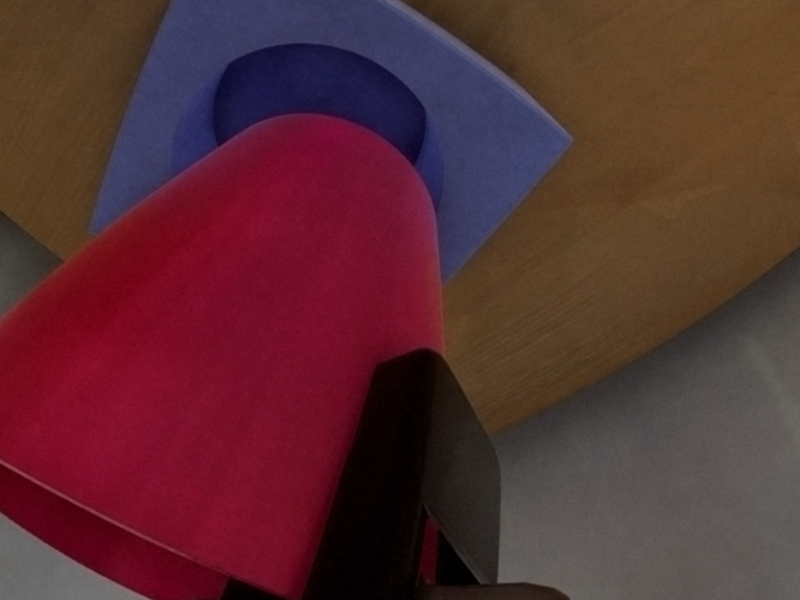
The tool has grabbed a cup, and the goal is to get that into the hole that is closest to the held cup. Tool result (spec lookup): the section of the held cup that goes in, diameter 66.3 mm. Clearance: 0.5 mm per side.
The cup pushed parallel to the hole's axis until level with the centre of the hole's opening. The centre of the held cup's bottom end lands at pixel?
(319, 210)

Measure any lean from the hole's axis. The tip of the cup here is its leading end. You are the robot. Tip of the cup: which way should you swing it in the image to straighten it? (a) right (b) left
b

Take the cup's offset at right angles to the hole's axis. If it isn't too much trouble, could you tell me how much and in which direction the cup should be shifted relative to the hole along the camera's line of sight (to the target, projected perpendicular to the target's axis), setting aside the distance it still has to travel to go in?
7 mm toward the camera

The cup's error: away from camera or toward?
Away from the camera.

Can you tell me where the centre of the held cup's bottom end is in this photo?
(317, 222)

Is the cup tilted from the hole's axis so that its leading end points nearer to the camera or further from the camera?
Nearer

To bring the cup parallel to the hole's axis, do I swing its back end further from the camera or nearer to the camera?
Nearer

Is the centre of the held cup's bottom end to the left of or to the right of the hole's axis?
Right

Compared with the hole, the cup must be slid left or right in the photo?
Left

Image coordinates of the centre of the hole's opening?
(303, 181)

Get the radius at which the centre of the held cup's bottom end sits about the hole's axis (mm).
9 mm
